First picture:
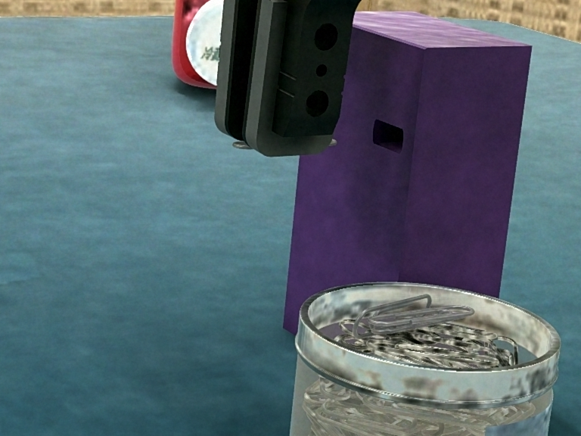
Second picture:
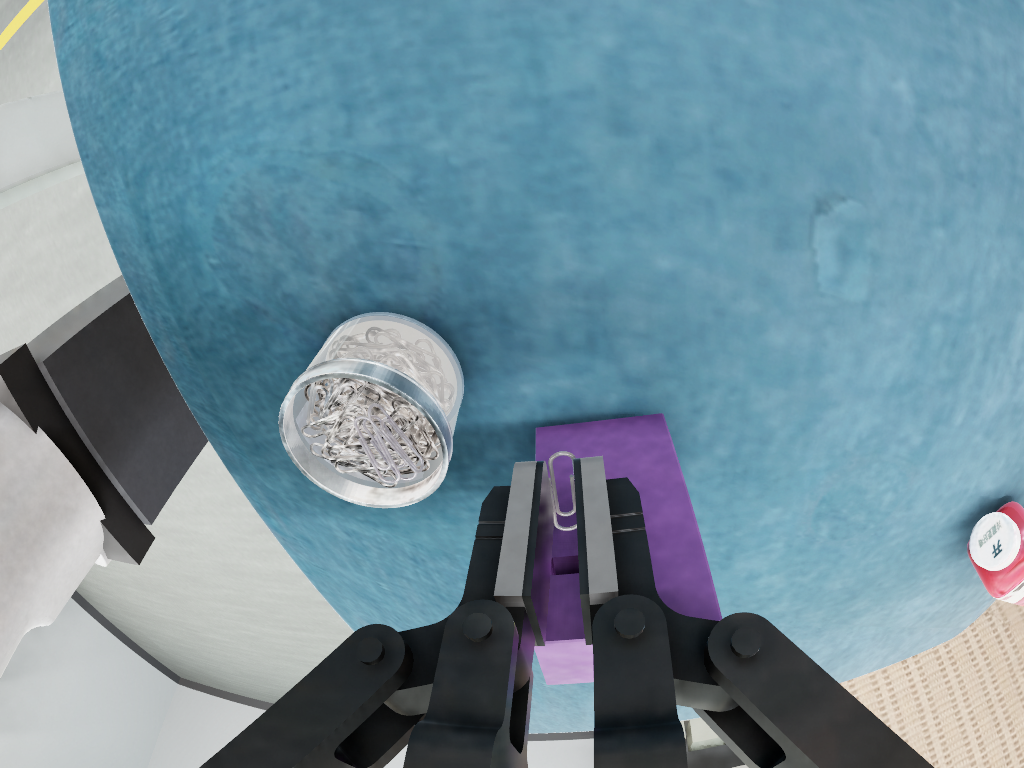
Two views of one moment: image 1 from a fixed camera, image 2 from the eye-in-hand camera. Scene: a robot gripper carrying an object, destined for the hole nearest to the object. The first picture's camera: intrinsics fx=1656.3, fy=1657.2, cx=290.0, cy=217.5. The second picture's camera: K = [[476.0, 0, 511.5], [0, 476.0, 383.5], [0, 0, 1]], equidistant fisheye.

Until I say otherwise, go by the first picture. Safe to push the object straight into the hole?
Not yet. Twist the object 3° clockwise, as seen from its rear end. Then guide it straight in.
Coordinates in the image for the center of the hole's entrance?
[387, 136]
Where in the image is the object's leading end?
[334, 141]
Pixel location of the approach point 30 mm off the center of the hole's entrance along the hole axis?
[289, 141]
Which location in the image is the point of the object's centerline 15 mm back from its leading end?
[283, 143]
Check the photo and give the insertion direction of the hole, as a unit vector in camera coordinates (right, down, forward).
[0.84, -0.07, 0.54]
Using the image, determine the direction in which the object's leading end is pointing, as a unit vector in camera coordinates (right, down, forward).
[0.84, -0.07, 0.54]
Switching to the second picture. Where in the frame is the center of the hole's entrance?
[571, 564]
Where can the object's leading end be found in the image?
[569, 529]
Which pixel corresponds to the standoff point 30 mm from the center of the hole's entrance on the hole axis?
[562, 498]
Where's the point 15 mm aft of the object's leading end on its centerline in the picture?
[564, 493]
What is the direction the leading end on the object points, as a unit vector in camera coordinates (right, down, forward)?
[0.16, 0.82, 0.55]
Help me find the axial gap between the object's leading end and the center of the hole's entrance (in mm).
16.2
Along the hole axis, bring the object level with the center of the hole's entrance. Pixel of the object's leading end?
[573, 562]
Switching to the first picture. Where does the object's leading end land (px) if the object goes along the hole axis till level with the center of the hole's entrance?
[386, 138]
